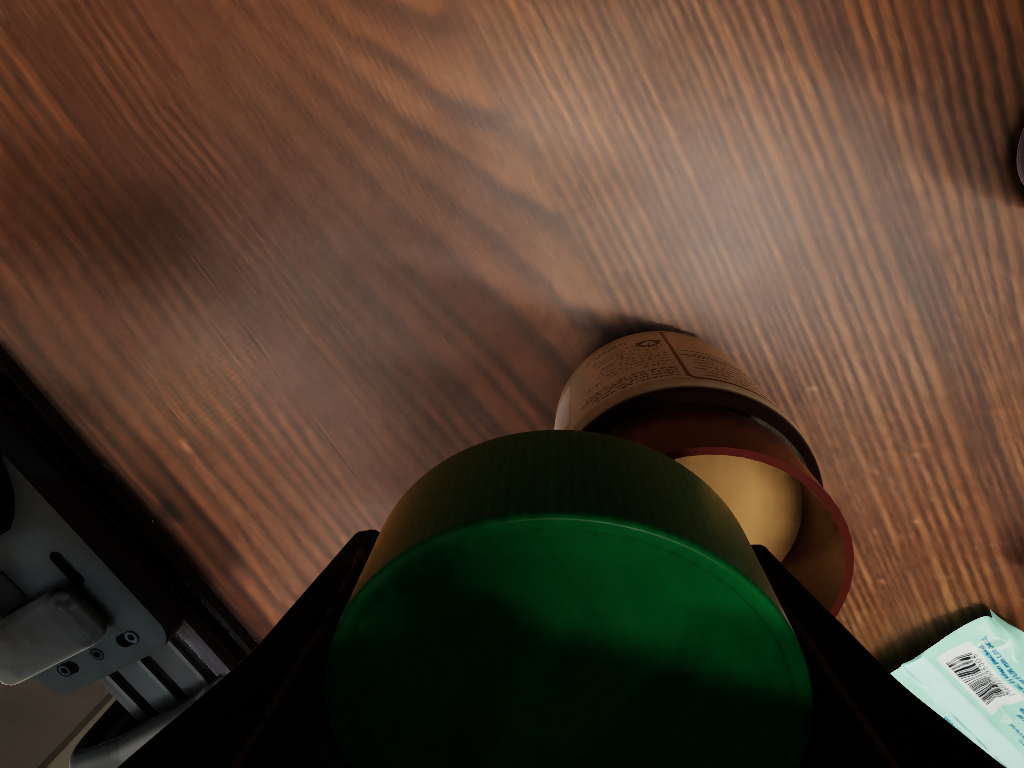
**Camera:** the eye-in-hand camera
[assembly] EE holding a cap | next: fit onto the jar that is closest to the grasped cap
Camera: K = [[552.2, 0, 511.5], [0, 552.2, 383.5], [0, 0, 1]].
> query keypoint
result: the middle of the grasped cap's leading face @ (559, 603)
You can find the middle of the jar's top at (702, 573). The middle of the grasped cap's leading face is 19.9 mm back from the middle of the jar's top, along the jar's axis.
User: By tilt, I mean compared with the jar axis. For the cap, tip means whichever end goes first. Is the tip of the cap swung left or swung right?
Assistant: It's swung left.

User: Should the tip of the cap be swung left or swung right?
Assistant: It should be swung right.

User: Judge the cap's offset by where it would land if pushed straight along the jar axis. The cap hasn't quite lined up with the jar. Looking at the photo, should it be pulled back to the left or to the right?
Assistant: It should be pulled back to the right.

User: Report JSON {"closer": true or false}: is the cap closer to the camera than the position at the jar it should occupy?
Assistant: {"closer": true}

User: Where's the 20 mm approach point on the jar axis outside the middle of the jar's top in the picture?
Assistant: (728, 648)

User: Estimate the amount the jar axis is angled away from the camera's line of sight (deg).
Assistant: 39.7 deg

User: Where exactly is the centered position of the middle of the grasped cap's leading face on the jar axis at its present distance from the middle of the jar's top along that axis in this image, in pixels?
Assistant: (727, 648)

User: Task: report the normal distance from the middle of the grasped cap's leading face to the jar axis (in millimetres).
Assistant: 30.7 mm
